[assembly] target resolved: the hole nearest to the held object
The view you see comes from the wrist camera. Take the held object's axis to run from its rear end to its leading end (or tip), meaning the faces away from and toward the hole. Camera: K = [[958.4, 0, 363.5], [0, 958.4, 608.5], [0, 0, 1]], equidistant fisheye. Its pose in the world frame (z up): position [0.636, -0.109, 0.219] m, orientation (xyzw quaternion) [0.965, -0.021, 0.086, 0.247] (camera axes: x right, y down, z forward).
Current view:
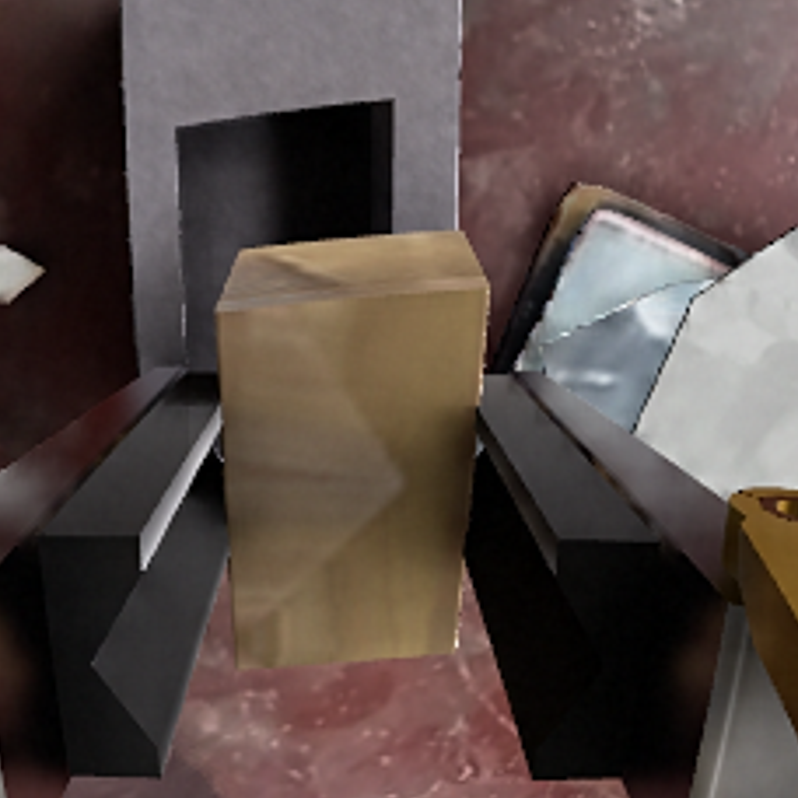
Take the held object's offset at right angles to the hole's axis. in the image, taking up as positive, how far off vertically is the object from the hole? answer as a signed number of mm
-17.0 mm
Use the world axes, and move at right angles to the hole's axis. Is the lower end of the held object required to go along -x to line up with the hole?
Yes
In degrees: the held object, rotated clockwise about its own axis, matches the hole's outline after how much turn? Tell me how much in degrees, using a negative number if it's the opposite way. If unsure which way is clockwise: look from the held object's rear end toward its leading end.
-0.6
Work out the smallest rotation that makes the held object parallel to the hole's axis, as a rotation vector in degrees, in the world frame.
[-7, 9, 0]
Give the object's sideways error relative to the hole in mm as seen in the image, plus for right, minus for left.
+7.4 mm
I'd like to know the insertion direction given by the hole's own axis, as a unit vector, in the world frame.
[0.00, 0.00, -1.00]
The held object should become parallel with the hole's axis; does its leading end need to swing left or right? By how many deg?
Left, 9.1°
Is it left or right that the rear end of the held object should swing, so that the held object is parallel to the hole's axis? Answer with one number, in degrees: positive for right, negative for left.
9.1
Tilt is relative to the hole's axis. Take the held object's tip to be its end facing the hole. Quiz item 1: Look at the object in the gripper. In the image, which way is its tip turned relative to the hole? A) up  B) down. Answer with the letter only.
A
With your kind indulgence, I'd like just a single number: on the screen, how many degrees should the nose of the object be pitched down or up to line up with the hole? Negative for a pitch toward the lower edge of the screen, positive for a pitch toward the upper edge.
-7.0°
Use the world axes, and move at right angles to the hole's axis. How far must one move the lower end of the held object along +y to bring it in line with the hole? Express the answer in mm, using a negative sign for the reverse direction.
17.0
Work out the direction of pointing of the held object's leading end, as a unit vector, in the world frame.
[0.16, 0.12, -0.98]
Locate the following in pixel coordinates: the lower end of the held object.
(347, 404)
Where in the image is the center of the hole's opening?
(288, 282)
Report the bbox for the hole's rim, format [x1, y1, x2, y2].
[175, 98, 393, 463]
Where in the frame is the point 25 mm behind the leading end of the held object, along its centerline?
(347, 485)
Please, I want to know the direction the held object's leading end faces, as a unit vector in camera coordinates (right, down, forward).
[-0.02, -0.58, 0.81]
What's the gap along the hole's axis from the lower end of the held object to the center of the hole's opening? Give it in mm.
Unclear from nearly end-on: about 0 to 12 mm. A side view would help.
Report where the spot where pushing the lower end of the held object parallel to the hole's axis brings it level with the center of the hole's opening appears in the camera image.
(338, 389)
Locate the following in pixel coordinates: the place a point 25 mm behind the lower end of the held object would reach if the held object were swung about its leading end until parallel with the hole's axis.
(380, 462)
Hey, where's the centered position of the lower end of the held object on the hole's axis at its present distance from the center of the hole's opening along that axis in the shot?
(294, 292)
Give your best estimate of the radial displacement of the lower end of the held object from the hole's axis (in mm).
18.6 mm
